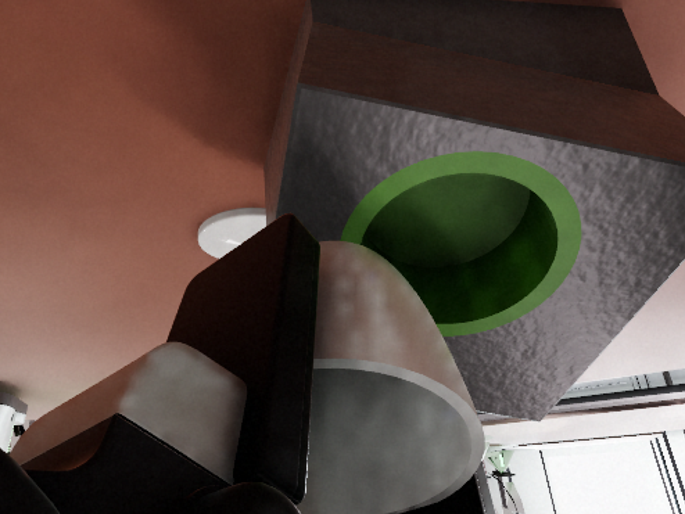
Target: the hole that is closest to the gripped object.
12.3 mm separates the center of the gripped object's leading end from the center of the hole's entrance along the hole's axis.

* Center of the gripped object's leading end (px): (333, 293)
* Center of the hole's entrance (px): (454, 257)
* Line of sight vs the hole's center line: 40°
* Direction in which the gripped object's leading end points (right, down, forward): [0.04, -0.63, 0.78]
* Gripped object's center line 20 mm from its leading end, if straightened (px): (329, 372)
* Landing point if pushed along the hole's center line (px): (335, 255)
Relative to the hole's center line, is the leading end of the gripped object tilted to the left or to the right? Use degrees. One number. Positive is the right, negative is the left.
-2
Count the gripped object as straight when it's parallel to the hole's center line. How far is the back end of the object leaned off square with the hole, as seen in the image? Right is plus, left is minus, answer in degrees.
2°
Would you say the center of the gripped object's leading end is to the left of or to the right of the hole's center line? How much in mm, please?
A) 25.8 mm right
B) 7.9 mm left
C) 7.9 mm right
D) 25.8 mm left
D
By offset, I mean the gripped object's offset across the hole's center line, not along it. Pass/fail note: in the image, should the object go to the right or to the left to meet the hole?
To the right
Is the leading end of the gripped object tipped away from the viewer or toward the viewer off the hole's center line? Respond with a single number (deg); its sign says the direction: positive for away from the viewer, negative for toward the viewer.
1
